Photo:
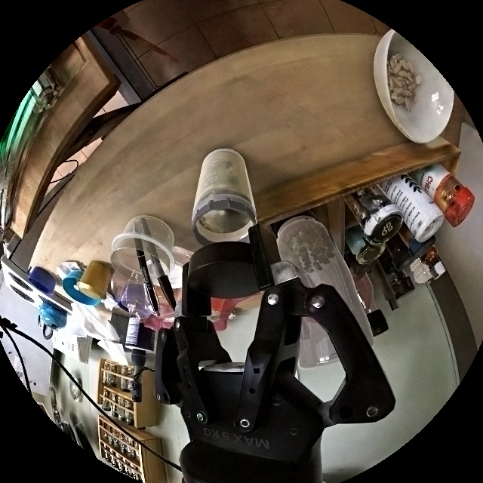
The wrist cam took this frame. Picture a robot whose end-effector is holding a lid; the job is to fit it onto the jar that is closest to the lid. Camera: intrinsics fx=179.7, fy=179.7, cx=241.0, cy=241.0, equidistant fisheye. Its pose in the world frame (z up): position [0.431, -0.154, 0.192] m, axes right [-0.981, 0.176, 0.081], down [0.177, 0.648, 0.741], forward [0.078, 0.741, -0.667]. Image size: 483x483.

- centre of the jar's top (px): [224, 232]
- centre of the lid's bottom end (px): [229, 265]
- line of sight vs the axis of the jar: 45°
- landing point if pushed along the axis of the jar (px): [228, 239]

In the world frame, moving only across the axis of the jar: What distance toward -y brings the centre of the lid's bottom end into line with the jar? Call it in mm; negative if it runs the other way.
+8

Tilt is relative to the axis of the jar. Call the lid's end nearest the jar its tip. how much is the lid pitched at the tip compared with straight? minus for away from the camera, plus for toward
+3°

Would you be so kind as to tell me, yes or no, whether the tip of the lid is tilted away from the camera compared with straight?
No

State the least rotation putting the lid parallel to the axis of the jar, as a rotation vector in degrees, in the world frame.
[3, -1, 0]

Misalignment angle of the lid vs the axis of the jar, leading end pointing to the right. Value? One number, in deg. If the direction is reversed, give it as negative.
+1

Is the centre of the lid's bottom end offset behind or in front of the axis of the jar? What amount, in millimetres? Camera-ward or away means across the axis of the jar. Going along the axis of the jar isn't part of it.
behind, 7 mm

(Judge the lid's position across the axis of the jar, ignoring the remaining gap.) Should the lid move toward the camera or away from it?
toward

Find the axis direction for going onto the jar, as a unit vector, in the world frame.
[0.00, 0.00, -1.00]
